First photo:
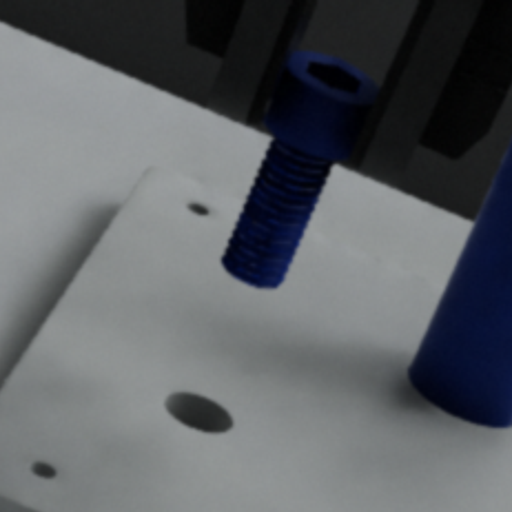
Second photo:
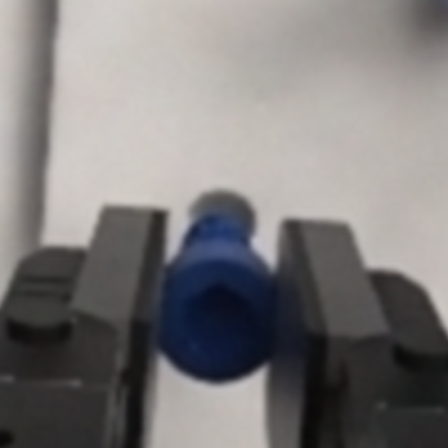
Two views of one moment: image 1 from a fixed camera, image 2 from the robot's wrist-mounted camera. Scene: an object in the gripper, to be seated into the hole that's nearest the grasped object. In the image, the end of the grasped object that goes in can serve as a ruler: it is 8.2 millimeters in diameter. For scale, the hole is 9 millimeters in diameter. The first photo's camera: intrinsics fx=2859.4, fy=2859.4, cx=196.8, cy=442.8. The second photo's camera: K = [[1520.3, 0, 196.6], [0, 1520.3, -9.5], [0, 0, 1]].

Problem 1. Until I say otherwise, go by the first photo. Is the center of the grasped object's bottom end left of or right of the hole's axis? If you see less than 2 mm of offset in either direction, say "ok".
ok
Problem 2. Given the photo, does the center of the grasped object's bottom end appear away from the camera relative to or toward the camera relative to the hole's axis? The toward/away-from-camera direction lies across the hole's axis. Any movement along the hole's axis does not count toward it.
away
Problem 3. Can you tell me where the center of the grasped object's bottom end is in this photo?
[251, 272]
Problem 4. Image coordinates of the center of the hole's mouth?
[198, 411]
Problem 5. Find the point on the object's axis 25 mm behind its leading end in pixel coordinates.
[324, 100]
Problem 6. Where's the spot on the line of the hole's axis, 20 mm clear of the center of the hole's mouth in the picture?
[252, 279]
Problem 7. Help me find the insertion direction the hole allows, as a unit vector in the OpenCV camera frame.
[-0.34, 0.82, 0.46]
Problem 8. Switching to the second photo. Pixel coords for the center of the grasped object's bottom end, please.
[216, 248]
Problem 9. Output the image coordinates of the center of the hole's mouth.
[220, 224]
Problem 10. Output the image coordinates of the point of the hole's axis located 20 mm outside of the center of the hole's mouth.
[220, 261]
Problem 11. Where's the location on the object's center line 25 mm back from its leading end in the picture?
[217, 312]
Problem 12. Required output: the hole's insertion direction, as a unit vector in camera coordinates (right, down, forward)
[0.02, -0.06, 1.00]
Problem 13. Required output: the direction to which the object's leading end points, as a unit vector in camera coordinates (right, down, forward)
[0.01, -0.09, 1.00]
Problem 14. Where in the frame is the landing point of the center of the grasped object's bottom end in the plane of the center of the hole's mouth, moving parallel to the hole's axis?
[217, 213]
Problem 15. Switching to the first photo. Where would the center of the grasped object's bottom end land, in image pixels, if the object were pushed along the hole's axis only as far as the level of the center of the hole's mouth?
[197, 405]
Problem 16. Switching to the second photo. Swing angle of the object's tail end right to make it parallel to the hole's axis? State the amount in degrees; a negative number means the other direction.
-1
